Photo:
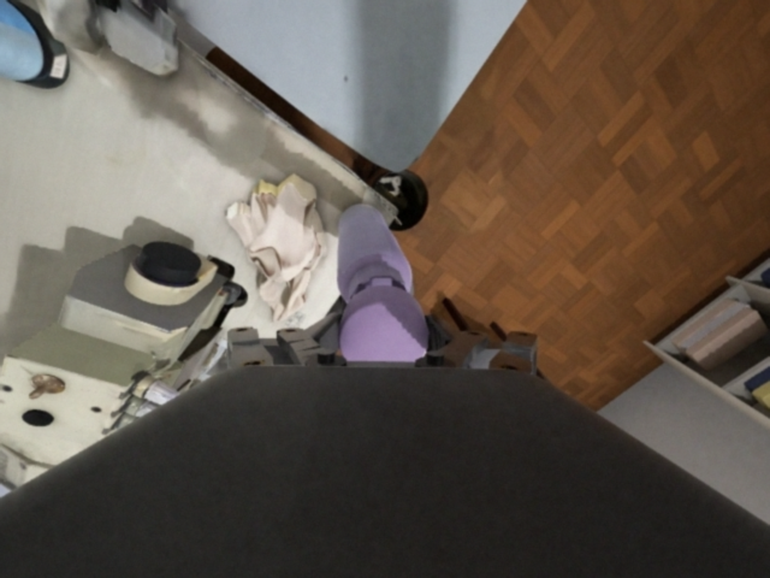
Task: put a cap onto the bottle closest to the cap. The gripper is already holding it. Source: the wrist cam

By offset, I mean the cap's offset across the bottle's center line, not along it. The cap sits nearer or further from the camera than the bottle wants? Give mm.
Nearer, 3 mm.
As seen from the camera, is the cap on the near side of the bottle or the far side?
near
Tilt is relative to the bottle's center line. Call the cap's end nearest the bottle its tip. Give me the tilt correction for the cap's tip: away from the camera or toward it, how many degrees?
Toward the camera, 8°
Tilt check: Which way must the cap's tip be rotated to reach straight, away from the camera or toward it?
The tip must be rotated 8° toward the camera.
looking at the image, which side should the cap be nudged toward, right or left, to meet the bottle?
right
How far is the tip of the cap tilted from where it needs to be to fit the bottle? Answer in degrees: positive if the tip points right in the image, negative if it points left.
+6°
